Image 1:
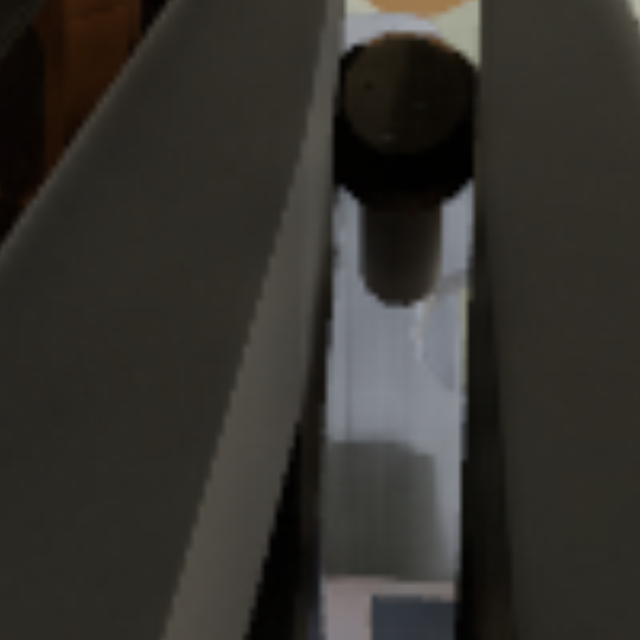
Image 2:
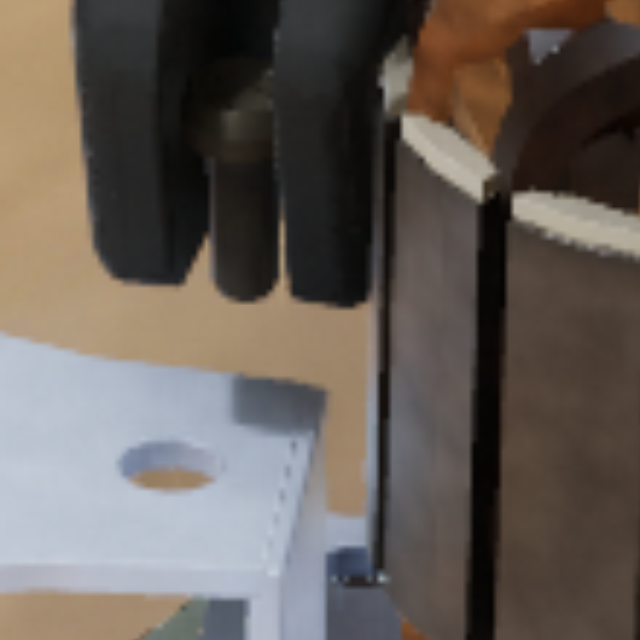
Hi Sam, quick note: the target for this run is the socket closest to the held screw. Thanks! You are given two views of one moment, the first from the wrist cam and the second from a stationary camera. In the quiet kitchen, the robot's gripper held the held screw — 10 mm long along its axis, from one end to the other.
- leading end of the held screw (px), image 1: [400, 273]
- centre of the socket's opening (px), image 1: [478, 330]
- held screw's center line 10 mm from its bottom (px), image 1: [404, 92]
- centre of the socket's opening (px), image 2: [171, 464]
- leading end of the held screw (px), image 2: [245, 287]
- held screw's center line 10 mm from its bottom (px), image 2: [242, 81]
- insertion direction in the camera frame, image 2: [-0.01, 0.85, 0.53]
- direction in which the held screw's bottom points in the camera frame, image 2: [0.02, 0.79, 0.61]
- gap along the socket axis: 7.7 mm
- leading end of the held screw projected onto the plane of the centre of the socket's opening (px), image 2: [242, 452]
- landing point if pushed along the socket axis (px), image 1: [402, 378]
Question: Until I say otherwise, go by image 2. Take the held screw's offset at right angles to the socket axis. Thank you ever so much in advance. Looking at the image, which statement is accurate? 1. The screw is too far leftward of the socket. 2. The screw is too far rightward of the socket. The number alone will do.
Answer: 2
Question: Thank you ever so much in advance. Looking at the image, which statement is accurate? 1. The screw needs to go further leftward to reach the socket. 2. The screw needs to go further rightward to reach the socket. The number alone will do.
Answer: 1
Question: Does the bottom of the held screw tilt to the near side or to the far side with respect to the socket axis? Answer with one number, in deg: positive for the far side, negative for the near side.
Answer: 5
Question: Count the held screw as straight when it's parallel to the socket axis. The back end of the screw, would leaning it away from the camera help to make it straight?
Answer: Yes
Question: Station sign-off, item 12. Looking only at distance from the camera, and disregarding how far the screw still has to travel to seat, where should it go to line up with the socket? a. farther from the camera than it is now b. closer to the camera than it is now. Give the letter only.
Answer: b
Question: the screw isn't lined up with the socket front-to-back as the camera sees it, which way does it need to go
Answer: forward, toward the camera
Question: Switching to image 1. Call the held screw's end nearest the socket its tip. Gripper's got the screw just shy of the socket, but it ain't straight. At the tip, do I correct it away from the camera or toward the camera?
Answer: Away
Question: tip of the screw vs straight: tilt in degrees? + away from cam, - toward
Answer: -6°
